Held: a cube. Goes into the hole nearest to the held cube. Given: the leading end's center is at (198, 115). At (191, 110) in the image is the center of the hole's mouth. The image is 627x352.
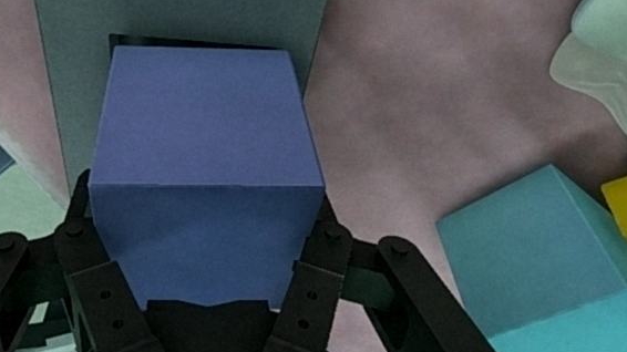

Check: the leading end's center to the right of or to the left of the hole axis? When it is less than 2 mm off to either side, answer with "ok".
right

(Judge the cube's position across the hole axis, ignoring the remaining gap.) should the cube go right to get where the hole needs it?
no

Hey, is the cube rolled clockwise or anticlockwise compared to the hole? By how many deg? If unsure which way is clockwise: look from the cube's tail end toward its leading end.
anticlockwise, 1°

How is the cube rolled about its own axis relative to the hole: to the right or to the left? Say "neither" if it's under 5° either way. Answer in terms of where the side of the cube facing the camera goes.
neither

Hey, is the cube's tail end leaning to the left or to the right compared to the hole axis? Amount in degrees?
right, 5°
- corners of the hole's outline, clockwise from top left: (108, 33), (283, 48), (258, 171), (117, 159)
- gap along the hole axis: 4 mm
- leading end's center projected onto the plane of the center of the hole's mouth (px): (199, 110)
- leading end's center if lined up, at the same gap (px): (191, 115)
